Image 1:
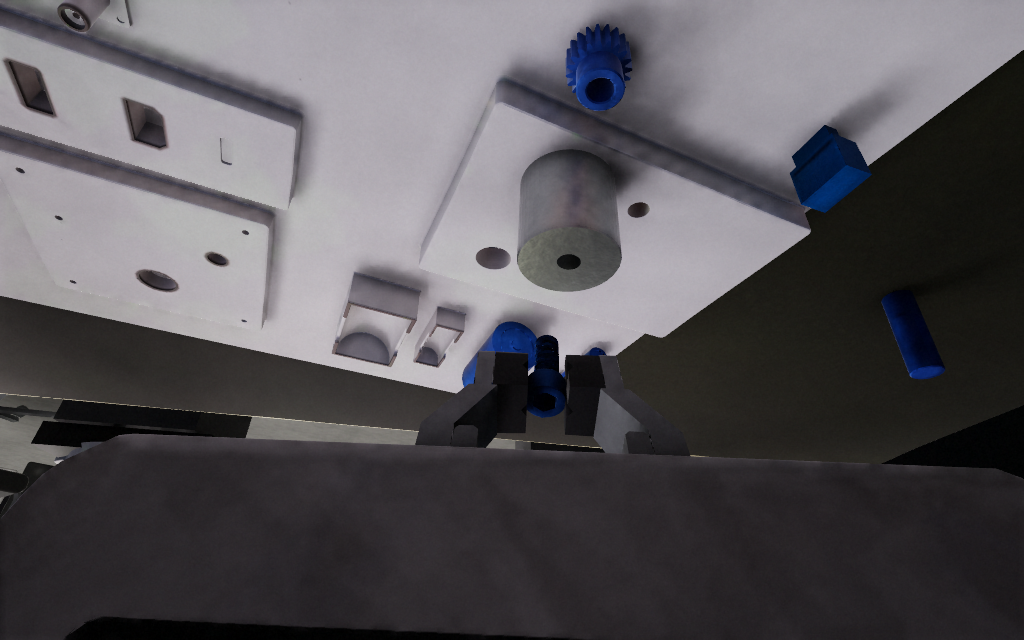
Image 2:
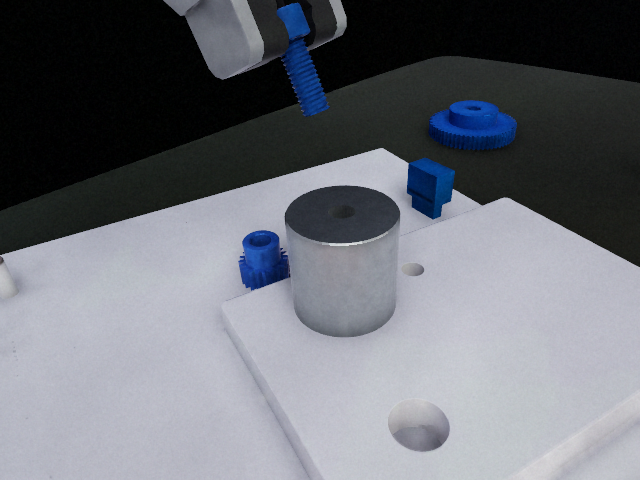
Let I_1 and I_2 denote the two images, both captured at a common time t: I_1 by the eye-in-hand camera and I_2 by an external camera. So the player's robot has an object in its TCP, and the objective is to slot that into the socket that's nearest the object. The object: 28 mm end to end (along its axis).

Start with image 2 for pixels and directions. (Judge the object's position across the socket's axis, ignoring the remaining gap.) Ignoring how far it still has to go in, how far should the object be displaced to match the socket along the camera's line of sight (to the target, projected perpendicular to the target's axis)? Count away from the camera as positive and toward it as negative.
+5.3 mm
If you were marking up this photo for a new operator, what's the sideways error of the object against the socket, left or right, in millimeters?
Left, 6.5 mm
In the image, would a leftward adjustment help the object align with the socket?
No
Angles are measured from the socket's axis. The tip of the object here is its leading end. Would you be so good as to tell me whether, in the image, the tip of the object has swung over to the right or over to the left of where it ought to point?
It has swung 19° over to the right.
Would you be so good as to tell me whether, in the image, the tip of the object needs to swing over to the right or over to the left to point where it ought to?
It needs to swing 19° over to the left.
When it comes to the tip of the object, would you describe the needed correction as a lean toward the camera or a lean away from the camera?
Away
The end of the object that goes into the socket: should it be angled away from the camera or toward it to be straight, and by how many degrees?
Away from the camera, 13°
